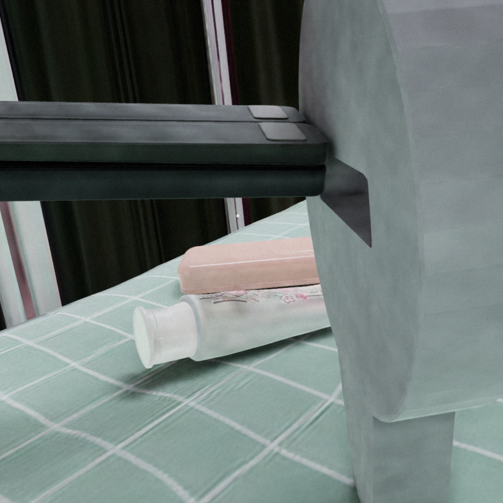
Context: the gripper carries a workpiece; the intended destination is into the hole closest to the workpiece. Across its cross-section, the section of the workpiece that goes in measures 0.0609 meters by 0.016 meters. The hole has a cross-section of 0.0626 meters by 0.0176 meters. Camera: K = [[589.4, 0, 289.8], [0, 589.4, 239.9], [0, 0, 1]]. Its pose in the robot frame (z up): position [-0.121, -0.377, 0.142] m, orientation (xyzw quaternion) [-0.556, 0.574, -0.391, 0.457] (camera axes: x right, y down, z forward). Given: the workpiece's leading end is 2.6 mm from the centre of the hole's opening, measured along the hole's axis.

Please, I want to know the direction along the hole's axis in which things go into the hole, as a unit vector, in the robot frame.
[0.19, -0.98, 0.00]
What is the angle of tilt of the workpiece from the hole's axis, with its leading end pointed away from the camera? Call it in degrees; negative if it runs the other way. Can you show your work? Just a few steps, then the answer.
If it were straight, the workpiece would be seen about 80° from end-on
It's seen about 78° from end-on
Its back end leans 80 - 78 = 2° toward the camera, so its leading end points away from the camera
=> 2
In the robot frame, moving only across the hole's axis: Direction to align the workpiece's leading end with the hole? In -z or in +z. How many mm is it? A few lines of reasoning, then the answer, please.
Move down in the image ≈ 14.2 mm, along [-0.16, -0.03, -0.99]
Move away from the camera ≈ -26.5 mm, along [0.97, 0.18, -0.16]
z: 14.2 × -0.99 + -26.5 × -0.16 = -9.8 mm
=> 9.8 mm -z
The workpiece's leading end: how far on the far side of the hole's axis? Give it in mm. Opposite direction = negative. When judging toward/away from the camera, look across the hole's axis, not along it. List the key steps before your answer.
Leading end at (309, 145), hole at (339, 189)
Gap along the axis ≈ 2.6 mm
Pushed straight in, it lands at (317, 144)
Its miss has a component of 17.1 px away from the camera
Scale that way ≈ 0.65 px/mm
Offset = 17.1 / 0.65 = 26.3 mm
=> 26.3
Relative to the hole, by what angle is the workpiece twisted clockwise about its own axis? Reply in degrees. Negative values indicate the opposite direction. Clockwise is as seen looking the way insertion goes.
8
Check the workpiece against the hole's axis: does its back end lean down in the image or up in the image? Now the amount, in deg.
6 deg up
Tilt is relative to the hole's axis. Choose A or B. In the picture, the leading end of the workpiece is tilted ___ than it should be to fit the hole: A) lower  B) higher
A
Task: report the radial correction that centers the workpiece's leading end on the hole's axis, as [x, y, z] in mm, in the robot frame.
[-28.0, -5.3, -9.7]
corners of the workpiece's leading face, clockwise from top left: (295, 106), (331, 143), (327, 195), (293, 147)
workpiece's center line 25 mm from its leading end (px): (232, 145)
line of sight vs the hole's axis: 78 deg
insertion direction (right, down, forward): [0.98, -0.13, 0.12]
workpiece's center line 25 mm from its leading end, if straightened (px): (233, 154)
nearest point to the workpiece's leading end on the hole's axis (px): (330, 190)
